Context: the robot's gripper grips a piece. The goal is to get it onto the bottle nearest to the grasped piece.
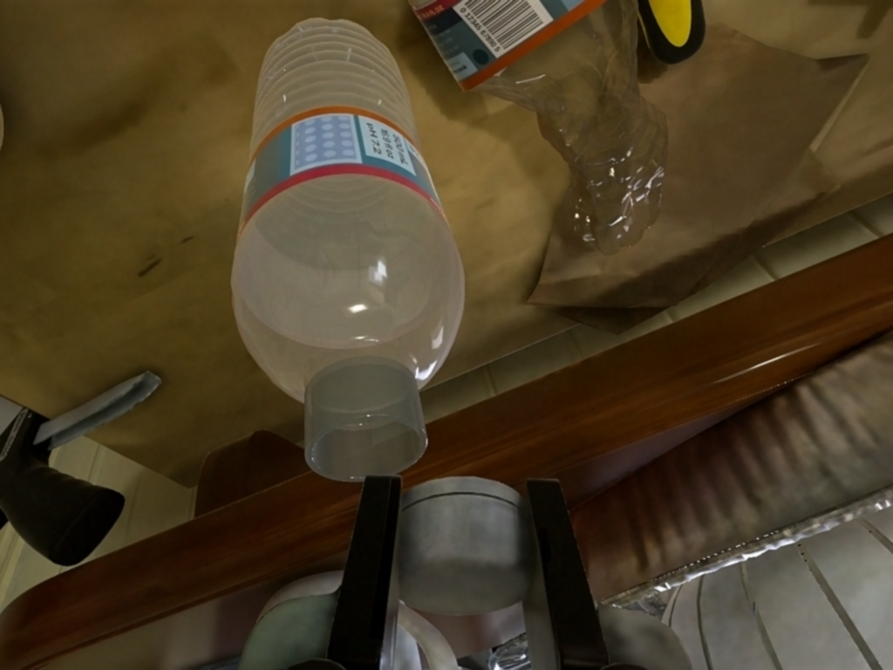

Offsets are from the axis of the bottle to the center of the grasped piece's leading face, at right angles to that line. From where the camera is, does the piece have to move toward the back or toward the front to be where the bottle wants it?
front
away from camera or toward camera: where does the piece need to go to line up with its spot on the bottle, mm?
toward camera, 3 mm
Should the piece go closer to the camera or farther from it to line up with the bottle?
Closer
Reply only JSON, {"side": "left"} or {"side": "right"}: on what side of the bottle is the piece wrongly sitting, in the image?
{"side": "right"}
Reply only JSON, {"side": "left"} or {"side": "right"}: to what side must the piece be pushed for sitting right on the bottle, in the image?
{"side": "left"}
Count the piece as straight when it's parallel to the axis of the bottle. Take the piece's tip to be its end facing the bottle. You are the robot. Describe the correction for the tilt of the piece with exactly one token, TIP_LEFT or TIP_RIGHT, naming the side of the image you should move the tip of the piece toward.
TIP_LEFT
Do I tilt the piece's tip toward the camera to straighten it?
Yes.
